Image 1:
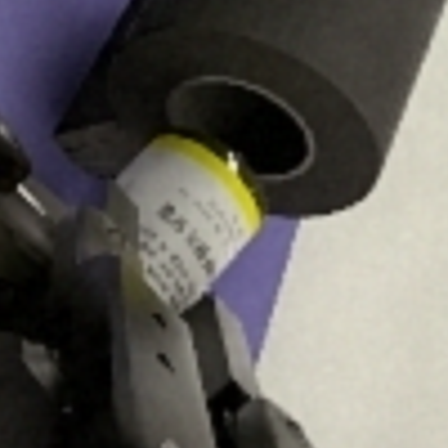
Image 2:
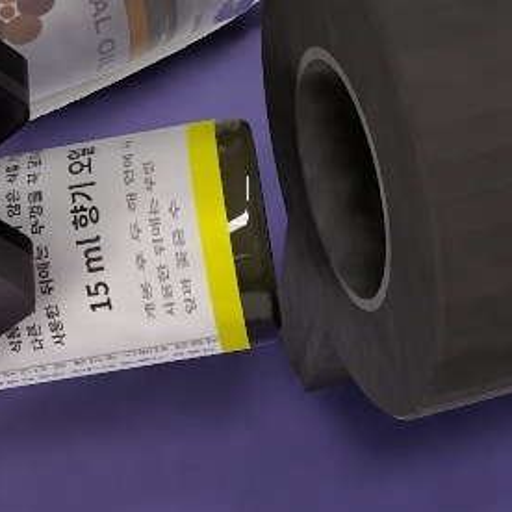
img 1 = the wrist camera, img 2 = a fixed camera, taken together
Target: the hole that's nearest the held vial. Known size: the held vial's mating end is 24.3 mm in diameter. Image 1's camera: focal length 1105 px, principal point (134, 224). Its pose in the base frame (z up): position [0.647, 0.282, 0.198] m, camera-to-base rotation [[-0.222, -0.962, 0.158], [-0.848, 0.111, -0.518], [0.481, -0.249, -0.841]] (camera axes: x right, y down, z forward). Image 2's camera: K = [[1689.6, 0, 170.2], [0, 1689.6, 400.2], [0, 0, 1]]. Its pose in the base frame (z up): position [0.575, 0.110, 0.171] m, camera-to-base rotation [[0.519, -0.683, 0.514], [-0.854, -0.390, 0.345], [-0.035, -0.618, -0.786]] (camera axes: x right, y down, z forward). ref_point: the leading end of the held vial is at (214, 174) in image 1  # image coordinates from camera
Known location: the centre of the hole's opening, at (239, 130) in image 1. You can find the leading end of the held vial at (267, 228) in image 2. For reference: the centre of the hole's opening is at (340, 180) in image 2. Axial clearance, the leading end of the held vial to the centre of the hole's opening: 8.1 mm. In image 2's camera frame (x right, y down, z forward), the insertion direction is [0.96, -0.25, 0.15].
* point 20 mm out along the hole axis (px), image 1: (197, 220)
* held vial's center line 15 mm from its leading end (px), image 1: (162, 232)
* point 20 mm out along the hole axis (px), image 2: (154, 226)
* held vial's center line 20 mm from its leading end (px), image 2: (78, 259)
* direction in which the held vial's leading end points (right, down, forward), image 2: [0.98, -0.15, -0.08]
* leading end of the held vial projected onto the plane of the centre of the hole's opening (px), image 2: (341, 210)
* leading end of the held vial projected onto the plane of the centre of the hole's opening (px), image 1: (231, 139)

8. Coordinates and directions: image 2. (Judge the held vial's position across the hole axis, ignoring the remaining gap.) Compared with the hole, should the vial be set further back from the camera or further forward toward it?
Further forward

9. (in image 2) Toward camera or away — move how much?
2.1 mm toward the camera.

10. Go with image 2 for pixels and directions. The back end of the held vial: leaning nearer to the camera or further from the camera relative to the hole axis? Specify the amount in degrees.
further, 14 deg

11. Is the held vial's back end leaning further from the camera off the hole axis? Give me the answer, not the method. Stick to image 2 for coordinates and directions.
yes

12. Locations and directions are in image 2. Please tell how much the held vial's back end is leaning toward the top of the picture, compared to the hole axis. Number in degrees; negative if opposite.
+4

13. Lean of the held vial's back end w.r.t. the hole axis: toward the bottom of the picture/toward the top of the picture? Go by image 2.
up

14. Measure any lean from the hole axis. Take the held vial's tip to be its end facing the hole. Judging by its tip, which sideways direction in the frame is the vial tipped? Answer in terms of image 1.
Right

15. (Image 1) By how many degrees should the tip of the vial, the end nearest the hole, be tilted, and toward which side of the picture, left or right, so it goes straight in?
15° to the left
